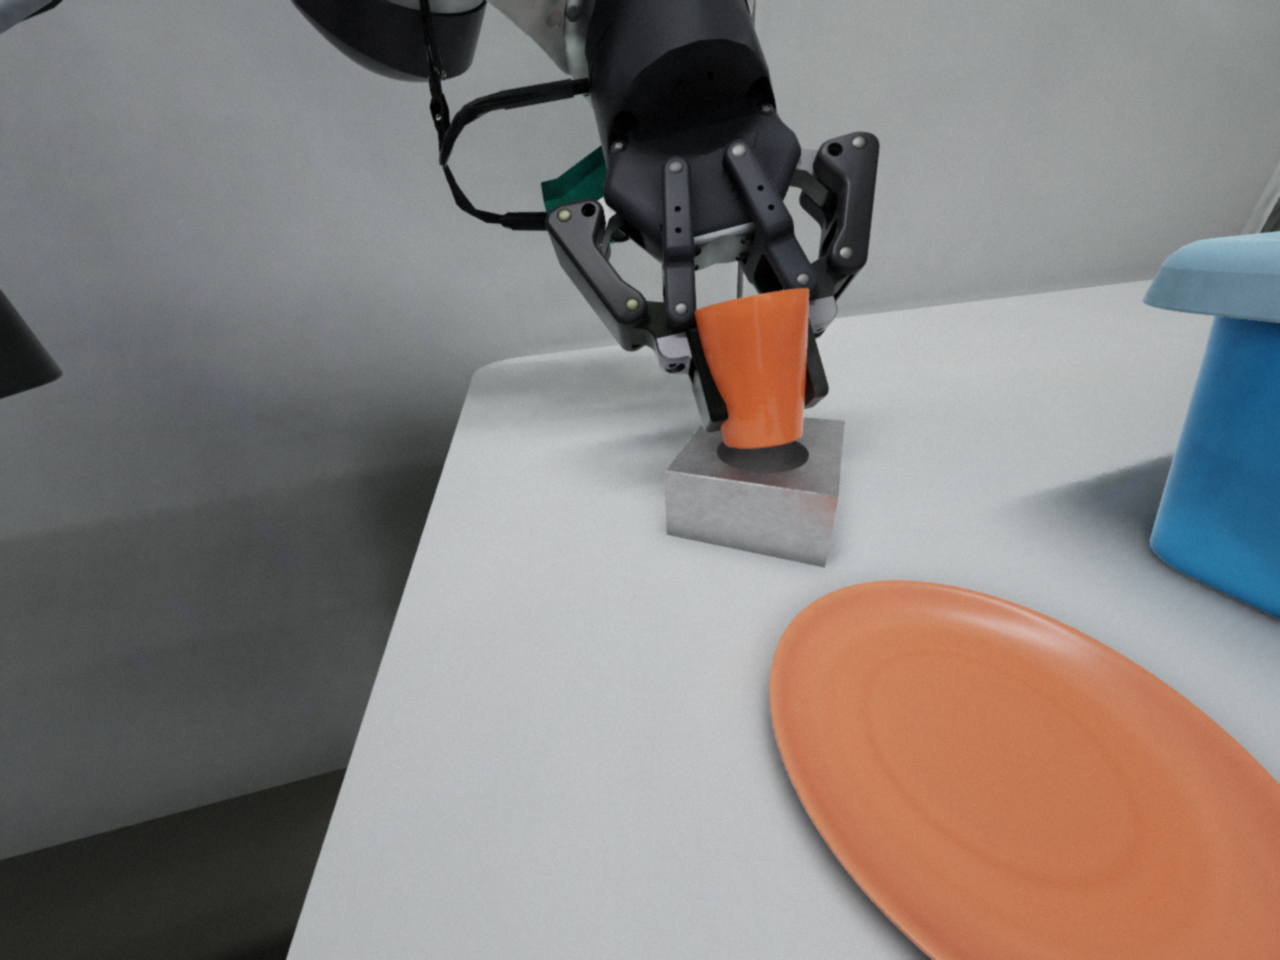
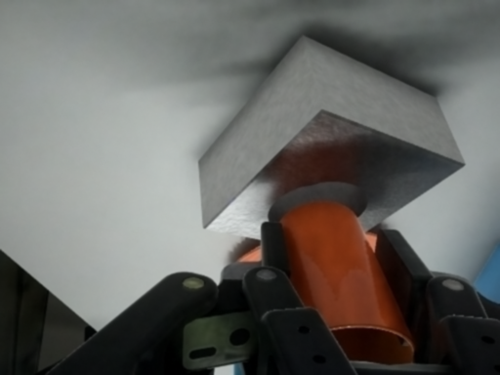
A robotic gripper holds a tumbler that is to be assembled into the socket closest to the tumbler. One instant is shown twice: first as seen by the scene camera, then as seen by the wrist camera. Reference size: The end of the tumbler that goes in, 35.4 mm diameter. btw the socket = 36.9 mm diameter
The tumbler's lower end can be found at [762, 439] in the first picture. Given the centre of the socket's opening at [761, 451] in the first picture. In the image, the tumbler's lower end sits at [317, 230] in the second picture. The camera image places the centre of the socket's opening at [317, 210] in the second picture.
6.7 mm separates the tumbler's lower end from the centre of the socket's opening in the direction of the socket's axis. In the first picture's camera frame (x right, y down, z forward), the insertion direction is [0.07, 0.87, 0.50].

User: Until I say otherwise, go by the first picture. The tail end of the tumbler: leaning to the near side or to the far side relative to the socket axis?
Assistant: Far side

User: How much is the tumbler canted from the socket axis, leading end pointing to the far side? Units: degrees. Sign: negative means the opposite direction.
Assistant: -12

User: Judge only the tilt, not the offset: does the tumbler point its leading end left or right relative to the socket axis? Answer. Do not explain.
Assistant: Right

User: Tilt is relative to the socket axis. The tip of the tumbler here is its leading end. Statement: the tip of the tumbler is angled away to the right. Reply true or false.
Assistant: true
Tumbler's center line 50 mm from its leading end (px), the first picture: [750, 308]
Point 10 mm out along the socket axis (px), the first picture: [763, 429]
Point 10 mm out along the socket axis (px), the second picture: [323, 234]
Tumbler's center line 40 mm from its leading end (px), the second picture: [336, 326]
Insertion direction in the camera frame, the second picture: [-0.11, -0.83, 0.55]
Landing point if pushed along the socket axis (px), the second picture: [313, 214]
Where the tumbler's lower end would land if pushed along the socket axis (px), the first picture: [761, 454]

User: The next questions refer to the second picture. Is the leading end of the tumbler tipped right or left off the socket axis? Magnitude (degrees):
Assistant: 0°

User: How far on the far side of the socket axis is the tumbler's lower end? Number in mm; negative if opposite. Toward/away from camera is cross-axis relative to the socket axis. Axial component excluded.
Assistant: +2.3

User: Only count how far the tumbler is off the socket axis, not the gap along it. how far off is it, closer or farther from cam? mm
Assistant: farther, 2.3 mm
